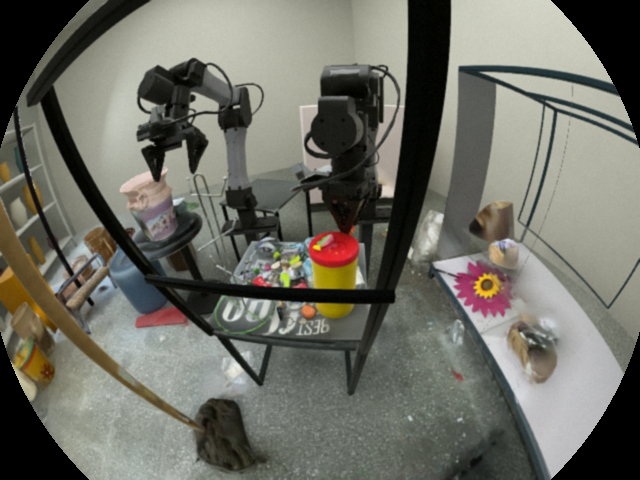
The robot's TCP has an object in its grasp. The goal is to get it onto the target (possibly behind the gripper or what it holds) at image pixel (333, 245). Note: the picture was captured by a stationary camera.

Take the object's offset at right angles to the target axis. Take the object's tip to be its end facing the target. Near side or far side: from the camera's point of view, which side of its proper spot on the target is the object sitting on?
Far side
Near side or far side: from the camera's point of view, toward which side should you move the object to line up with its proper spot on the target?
Near side
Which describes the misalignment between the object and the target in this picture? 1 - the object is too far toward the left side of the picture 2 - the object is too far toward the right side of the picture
2
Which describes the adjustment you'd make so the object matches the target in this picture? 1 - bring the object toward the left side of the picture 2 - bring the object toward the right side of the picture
1
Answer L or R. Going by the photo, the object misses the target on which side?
R
